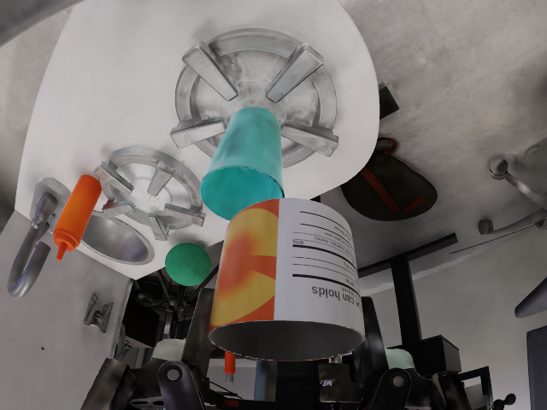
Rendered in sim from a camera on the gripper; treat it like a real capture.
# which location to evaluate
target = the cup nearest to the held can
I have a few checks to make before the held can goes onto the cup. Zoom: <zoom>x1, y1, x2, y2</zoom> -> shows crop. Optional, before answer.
<zoom>120, 150, 380, 410</zoom>
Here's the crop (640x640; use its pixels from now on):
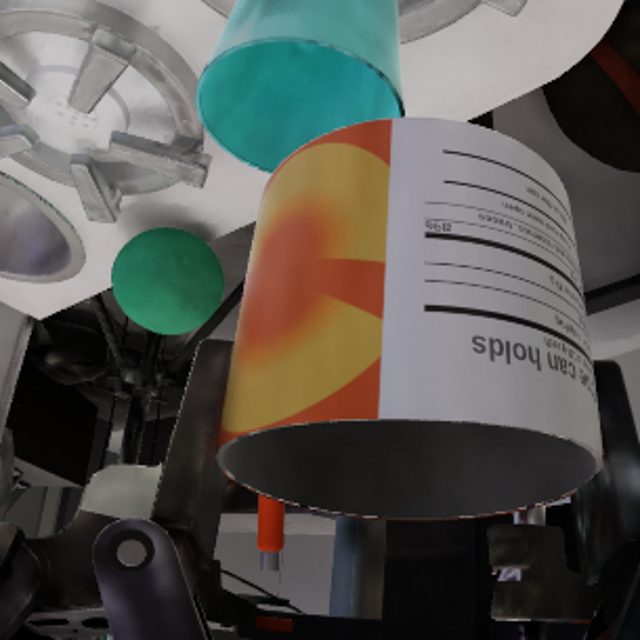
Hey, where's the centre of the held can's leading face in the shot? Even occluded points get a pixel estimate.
(414, 223)
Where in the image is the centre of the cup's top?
(298, 117)
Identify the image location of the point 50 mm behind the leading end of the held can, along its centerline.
(409, 455)
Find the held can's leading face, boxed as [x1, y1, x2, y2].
[261, 113, 568, 301]
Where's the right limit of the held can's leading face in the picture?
(562, 235)
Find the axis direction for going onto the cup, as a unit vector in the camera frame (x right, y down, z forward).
[0.06, -0.77, 0.64]
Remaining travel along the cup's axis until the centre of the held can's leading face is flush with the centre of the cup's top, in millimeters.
23.7 mm
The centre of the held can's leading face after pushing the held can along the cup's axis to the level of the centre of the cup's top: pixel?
(417, 136)
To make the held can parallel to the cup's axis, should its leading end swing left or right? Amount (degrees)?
right, 0.5°
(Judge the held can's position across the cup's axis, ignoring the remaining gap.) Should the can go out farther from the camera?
No
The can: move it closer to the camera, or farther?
Closer
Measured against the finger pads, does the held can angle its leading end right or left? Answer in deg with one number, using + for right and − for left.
0.0
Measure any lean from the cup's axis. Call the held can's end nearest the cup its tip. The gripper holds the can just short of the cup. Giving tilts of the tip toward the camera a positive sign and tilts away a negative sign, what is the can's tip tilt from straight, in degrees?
-4.0°
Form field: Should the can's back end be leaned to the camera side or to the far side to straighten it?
The back end should be leaned 4.0° to the far side.
